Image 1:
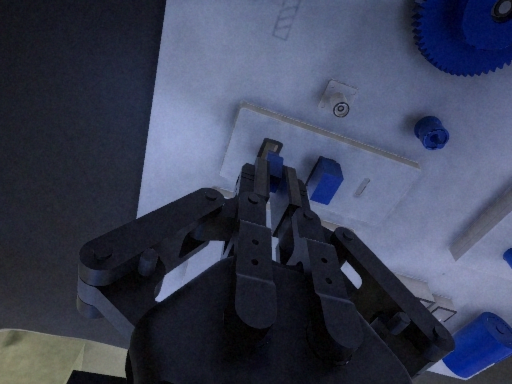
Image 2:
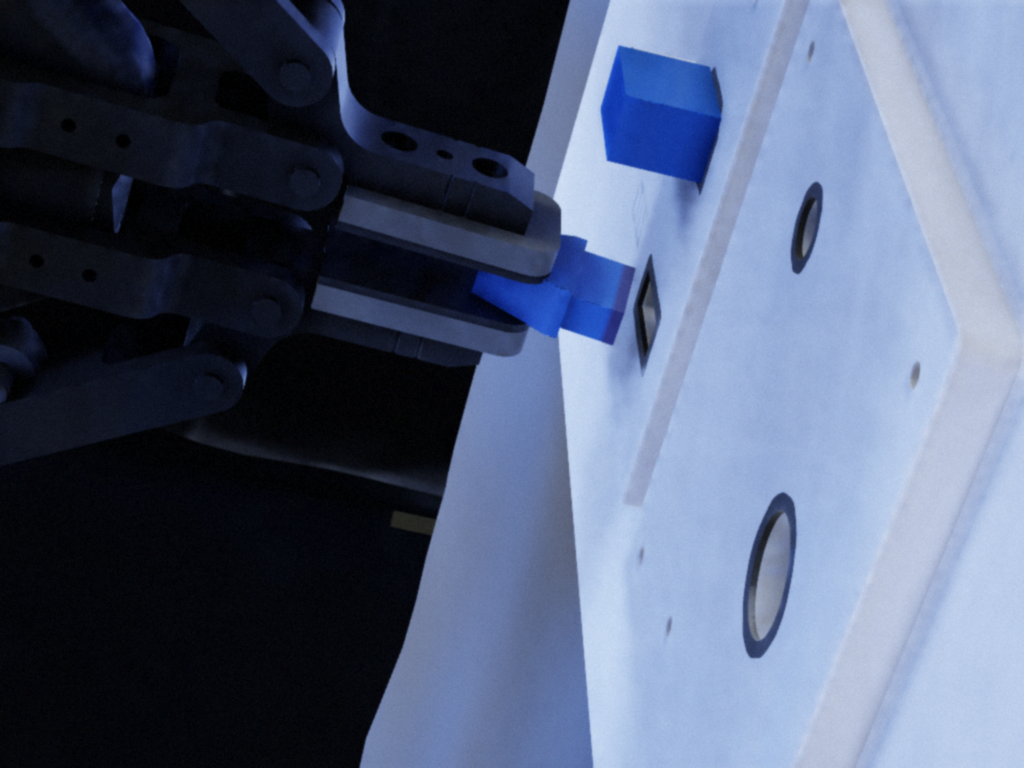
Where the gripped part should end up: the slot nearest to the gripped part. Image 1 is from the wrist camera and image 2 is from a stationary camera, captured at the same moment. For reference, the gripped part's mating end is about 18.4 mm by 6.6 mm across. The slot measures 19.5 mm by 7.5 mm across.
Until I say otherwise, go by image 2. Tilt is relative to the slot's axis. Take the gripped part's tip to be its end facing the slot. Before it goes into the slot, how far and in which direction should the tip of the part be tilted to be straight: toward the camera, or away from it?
8° away from the camera

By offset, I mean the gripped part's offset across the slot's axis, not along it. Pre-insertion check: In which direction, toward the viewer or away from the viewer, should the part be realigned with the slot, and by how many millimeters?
Away from the viewer, 3.0 mm

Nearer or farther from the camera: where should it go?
farther

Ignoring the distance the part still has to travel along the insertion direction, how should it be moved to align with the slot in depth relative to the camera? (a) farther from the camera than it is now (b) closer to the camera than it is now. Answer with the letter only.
a

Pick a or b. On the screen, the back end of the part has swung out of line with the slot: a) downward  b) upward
b
